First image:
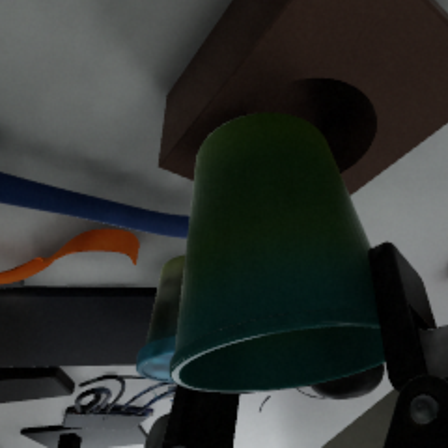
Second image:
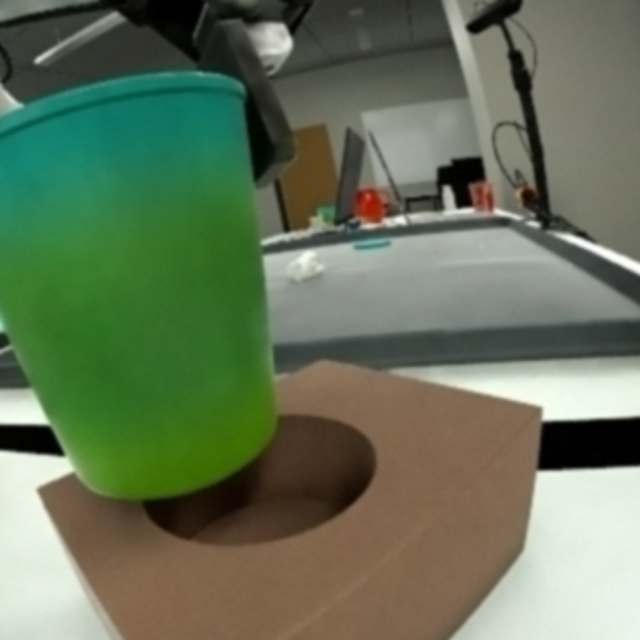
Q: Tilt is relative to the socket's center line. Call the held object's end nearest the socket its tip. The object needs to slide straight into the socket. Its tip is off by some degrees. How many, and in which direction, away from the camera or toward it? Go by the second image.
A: 4 degrees, away from the camera.
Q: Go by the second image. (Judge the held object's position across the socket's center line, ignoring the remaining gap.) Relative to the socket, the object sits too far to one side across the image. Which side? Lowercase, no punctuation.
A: left
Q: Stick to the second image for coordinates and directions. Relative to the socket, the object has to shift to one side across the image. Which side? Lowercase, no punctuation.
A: right
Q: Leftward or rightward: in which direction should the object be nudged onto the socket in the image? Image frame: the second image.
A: Rightward
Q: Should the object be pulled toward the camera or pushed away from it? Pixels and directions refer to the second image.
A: pulled
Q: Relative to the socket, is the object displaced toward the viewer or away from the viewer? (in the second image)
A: Away from the viewer
